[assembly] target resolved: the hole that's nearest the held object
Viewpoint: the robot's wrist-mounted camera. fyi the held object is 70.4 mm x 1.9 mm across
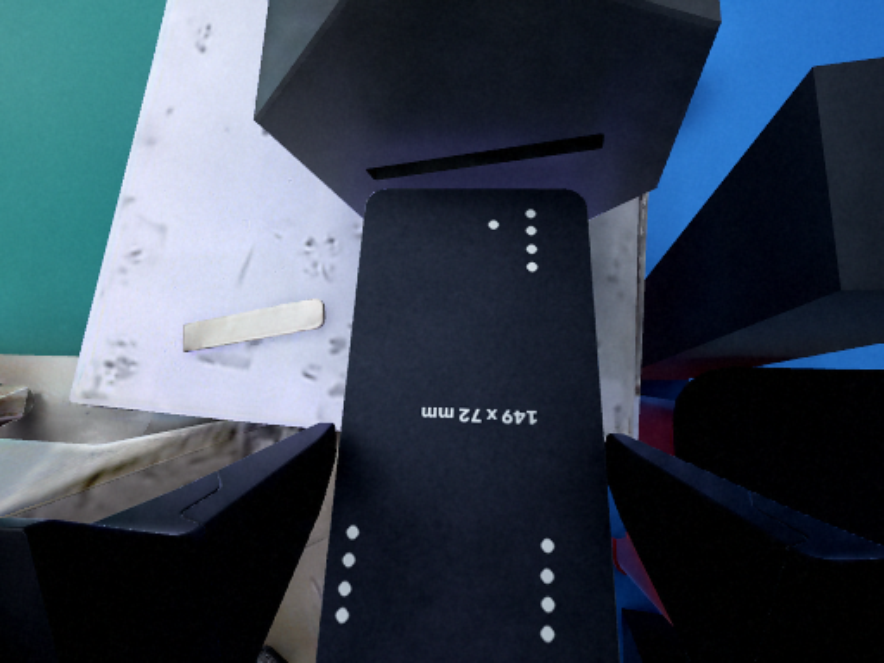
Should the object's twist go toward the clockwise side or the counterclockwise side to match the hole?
counterclockwise
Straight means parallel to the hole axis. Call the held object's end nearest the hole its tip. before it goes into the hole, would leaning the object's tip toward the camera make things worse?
no
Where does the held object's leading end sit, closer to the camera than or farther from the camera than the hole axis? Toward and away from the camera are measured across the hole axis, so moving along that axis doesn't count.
Farther
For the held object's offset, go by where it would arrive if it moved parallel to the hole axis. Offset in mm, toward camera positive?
-2.8 mm
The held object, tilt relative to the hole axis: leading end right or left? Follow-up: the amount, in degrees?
0°
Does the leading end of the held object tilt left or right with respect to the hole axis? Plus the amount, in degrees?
0°
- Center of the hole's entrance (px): (476,159)
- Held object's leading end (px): (474,189)
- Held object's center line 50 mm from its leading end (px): (471,338)
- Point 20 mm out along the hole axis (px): (475,218)
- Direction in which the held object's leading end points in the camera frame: [0.04, -0.96, 0.29]
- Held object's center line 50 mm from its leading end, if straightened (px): (470,342)
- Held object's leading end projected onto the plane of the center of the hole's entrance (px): (475,164)
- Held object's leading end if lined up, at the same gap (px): (476,185)
